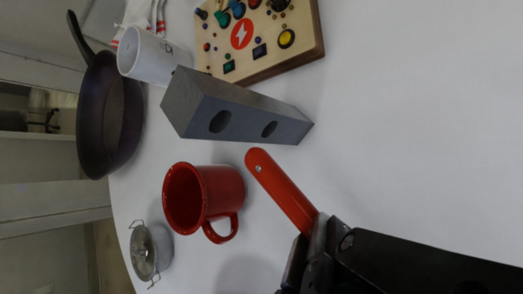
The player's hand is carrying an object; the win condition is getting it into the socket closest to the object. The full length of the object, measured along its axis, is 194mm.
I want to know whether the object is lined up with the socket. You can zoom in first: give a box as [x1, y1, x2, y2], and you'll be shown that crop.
[180, 90, 330, 240]
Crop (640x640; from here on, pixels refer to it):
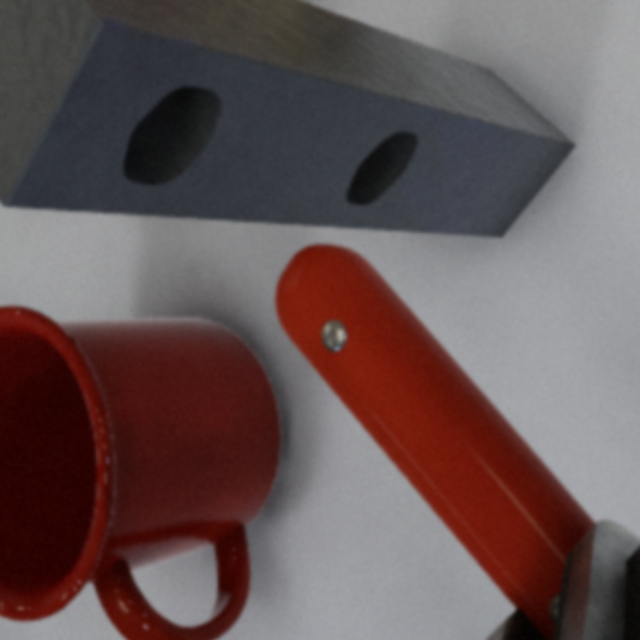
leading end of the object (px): [295, 261]
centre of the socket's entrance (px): [172, 137]
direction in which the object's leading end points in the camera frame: [-0.60, -0.65, 0.47]
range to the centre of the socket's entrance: 16.0 cm
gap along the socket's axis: 26.2 mm
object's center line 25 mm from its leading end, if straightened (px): [386, 370]
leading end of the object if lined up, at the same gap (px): [257, 241]
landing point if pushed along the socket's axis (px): [213, 162]
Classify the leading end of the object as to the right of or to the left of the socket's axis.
right
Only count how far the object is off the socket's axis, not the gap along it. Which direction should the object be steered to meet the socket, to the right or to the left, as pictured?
It should be steered to the left.
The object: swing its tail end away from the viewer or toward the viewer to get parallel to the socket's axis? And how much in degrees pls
1 degree away
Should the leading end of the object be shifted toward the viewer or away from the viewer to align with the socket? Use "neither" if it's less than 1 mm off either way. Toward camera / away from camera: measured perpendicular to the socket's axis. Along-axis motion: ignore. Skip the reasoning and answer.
toward
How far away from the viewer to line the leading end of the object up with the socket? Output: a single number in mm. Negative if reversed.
-12.4
